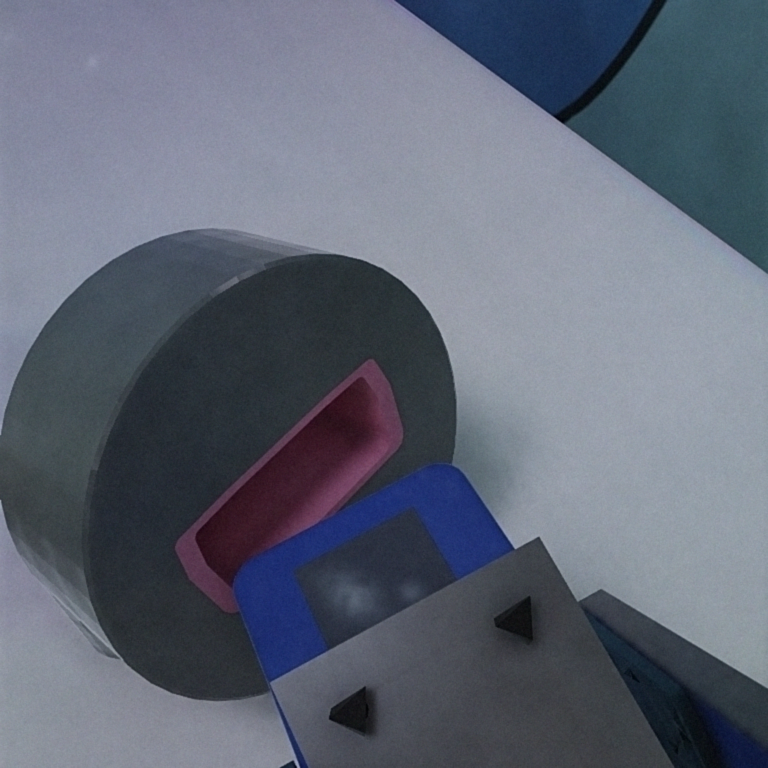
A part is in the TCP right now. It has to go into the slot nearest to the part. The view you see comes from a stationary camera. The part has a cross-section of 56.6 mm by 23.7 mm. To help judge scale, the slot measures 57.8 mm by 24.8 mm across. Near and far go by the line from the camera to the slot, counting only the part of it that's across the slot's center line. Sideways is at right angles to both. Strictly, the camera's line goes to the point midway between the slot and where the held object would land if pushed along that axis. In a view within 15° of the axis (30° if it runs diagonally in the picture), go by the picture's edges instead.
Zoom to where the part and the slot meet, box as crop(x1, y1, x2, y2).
crop(110, 340, 530, 760)
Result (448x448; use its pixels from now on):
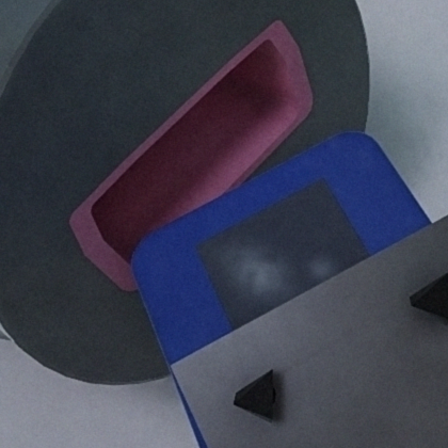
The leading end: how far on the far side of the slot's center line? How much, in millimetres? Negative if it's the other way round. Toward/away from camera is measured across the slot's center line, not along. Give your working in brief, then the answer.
Leading end at (255,205), slot at (204,154)
Gap along the axis ≈ 18.3 mm
Pushed straight in, it lands at (201,175)
Its miss has a component of 7.1 px further from the camera
Scale that way ≈ 3.2 px/mm
Offset = 7.1 / 3.2 = 2.2 mm
Answer: +2.2
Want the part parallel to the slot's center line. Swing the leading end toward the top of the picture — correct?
No
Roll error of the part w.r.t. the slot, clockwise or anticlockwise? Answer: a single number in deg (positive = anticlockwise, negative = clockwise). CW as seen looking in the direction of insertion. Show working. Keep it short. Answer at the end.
Across its leading end, its midline runs from (147,262) to (361,149)
Matched to the slot, that would run from (146,262) to (361,150)
So it's rolled about 1° anticlockwise
Answer: +1
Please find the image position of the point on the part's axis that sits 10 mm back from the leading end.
(274,241)
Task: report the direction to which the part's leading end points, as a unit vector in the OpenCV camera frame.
[-0.41, -0.62, 0.67]
